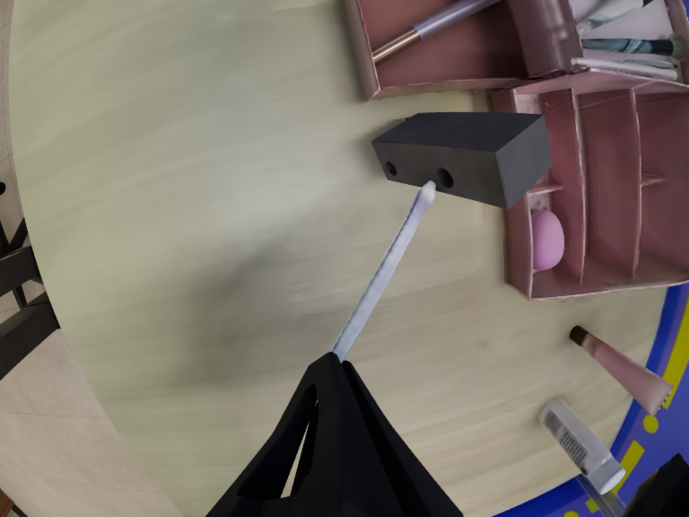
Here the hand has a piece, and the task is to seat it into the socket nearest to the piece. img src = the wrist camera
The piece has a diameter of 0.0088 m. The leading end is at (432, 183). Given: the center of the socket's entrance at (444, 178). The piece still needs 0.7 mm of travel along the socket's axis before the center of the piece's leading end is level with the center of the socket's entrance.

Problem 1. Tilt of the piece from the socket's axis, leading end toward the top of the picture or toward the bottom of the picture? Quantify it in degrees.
20.5 degrees up
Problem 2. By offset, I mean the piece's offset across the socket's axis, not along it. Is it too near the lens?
No
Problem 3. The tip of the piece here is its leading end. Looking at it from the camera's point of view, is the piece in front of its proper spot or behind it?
behind
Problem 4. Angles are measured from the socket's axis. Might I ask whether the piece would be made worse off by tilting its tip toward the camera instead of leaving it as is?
No
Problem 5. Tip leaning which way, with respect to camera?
Away from the camera.
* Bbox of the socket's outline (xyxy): [436, 167, 453, 188]
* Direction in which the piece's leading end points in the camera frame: [0.50, -0.82, 0.28]
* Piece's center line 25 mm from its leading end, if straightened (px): (395, 210)
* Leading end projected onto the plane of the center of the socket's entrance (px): (433, 182)
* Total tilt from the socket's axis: 21.1 degrees
